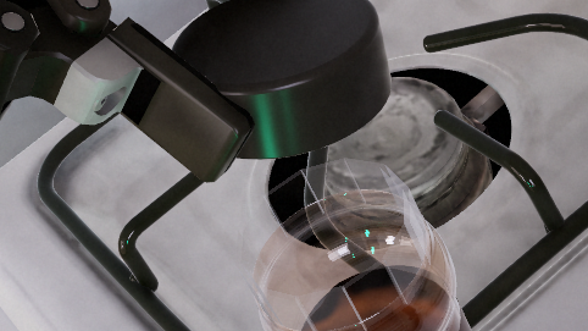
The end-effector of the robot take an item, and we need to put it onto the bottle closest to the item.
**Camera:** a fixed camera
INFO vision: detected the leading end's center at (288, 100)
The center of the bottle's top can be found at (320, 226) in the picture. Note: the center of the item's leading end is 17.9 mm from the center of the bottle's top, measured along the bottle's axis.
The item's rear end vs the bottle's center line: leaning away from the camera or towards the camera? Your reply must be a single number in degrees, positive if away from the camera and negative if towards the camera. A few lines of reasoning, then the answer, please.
Leading end at (288, 100)
10 mm back along its center line: (279, 64)
If it were straight, that would be at (272, 69)
The difference has a component of 2.1 px away from the camera
At about 2.43 px/mm, that's 2.1 / 2.43 = 0.9 mm
Its rear end leans asin(0.9 / 10) = 5° that way, so its leading end points towards the camera
Answer: 5

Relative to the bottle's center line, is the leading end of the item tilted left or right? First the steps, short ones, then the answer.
Leading end at (288, 100)
10 mm back along its center line: (279, 64)
If it were straight, that would be at (272, 69)
The difference has a component of 9.0 px right
At about 4.28 px/mm, that's 9.0 / 4.28 = 2.1 mm
Its rear end leans asin(2.1 / 10) = 12° that way, so its leading end points left
Answer: left

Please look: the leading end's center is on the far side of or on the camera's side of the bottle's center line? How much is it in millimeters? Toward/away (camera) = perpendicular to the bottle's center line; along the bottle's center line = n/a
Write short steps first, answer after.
Leading end at (288, 100), bottle at (320, 226)
Gap along the axis ≈ 17.9 mm
Pushed straight on, it lands at (314, 152)
Its miss has a component of 68.1 px away from the camera
Scale that way ≈ 2.69 px/mm
Offset = 68.1 / 2.69 = 25.3 mm
Answer: 25.3 mm to the far side
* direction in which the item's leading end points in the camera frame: [0.22, 0.81, 0.54]
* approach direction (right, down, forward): [0.40, 0.69, 0.61]
